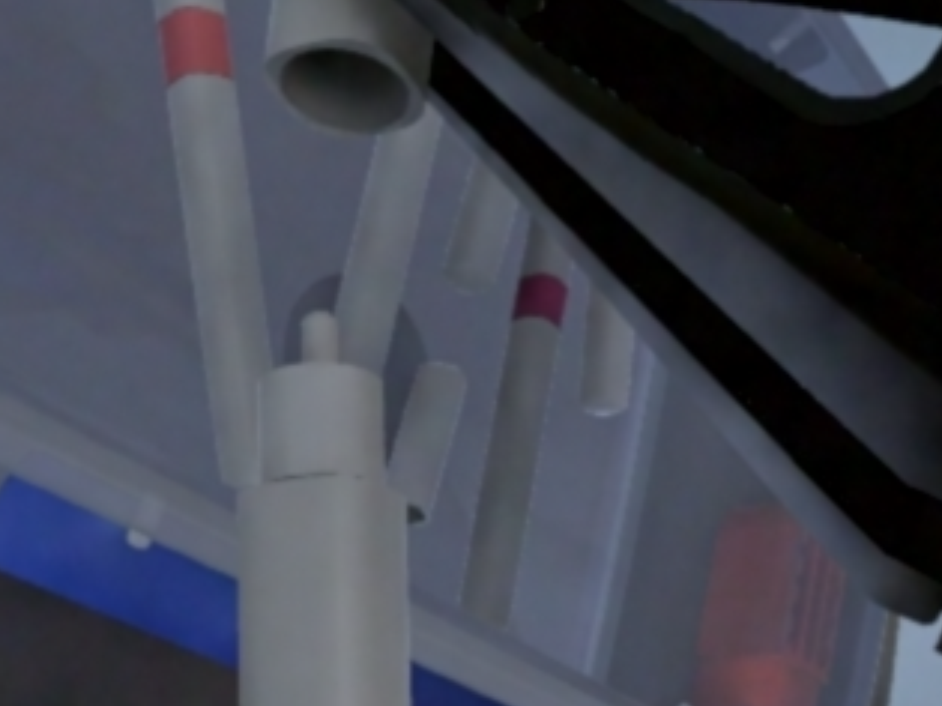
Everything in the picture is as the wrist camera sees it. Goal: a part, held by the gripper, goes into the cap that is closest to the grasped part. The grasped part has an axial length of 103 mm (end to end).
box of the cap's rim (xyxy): [279, 47, 409, 130]
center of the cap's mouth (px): (344, 91)
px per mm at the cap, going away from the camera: 7.1
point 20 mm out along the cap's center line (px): (313, 319)
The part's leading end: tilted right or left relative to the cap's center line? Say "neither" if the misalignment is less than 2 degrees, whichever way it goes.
left
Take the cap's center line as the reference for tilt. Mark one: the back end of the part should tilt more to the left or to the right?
left
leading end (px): (319, 311)
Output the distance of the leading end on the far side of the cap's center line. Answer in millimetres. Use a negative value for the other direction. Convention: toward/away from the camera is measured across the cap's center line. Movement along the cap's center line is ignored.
1
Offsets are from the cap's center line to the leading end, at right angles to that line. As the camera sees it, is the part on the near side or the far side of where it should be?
the far side
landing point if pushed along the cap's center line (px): (348, 96)
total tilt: 8 degrees
